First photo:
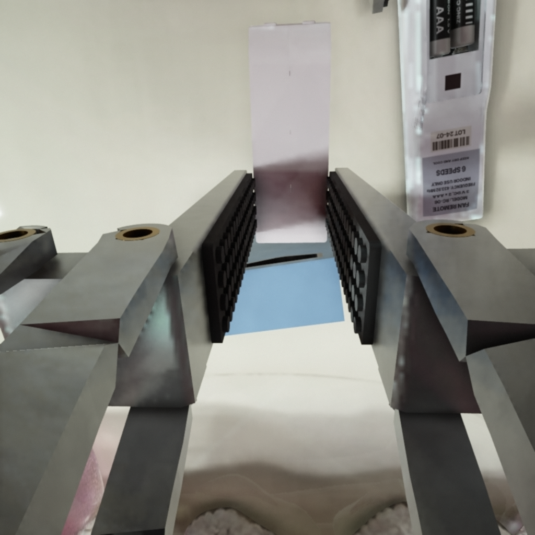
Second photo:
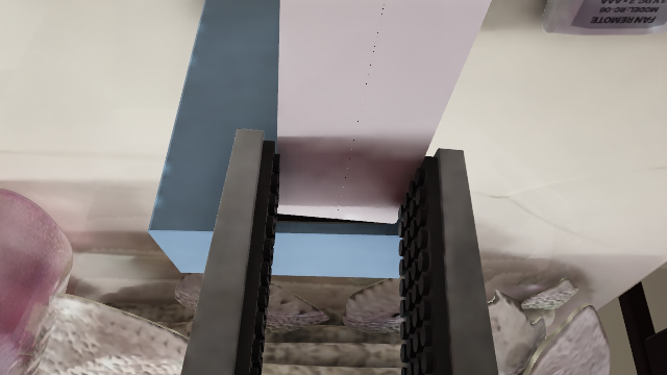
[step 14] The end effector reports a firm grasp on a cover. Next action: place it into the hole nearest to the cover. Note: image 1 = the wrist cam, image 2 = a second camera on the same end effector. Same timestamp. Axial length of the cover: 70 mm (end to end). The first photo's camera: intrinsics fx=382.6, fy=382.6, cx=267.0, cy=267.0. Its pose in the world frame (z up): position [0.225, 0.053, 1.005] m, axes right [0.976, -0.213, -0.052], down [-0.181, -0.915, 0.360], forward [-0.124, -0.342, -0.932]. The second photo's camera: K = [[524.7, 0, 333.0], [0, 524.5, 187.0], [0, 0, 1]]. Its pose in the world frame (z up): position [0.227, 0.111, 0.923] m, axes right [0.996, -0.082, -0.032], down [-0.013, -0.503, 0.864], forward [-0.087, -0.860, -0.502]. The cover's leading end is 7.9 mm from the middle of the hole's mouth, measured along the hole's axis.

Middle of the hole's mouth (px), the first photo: (280, 259)
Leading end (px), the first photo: (291, 242)
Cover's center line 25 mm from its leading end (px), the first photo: (290, 171)
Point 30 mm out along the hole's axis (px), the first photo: (266, 181)
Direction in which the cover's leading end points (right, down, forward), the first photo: [0.03, 0.96, 0.29]
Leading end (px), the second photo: (336, 214)
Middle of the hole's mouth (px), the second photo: (314, 209)
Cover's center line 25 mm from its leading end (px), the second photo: (351, 139)
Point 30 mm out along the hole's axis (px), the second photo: (302, 132)
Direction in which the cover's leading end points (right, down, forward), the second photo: [-0.10, 0.56, 0.82]
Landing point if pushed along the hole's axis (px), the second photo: (337, 230)
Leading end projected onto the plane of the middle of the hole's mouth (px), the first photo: (294, 262)

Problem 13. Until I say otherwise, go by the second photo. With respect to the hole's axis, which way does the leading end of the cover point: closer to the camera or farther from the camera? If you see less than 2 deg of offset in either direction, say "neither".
Closer

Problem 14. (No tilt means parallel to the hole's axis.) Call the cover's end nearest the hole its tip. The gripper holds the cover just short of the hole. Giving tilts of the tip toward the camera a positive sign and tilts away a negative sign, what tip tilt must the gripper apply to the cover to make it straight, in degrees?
-2.9°

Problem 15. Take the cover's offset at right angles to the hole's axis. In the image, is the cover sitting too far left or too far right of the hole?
Right

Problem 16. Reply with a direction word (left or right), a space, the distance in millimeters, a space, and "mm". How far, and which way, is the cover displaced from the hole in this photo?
right 4 mm

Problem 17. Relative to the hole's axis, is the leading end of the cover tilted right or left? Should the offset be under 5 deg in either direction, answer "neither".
Left

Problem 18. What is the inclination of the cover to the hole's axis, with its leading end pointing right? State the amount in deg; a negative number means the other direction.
-9.0

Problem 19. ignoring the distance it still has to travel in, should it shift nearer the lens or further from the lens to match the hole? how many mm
further from the lens, 6 mm

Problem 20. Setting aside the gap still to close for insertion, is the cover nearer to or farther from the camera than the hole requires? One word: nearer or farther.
nearer
